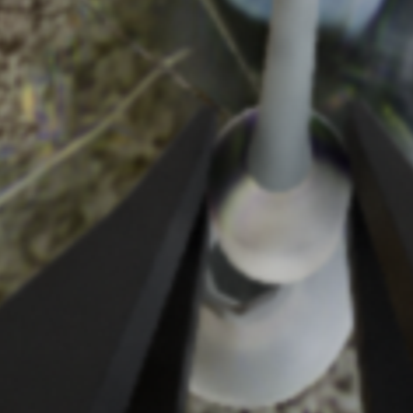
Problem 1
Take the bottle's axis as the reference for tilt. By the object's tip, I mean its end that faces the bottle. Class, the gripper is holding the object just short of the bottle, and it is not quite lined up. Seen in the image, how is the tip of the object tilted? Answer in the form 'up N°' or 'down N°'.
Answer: down 11°
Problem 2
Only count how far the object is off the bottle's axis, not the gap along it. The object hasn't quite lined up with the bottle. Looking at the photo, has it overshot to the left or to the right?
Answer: It has overshot to the right.
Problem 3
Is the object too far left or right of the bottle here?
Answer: right
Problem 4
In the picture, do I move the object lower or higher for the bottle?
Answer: Move it lower in the picture.
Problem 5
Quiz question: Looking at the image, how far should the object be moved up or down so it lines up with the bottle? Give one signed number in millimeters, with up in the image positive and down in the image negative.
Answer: -7.3 mm
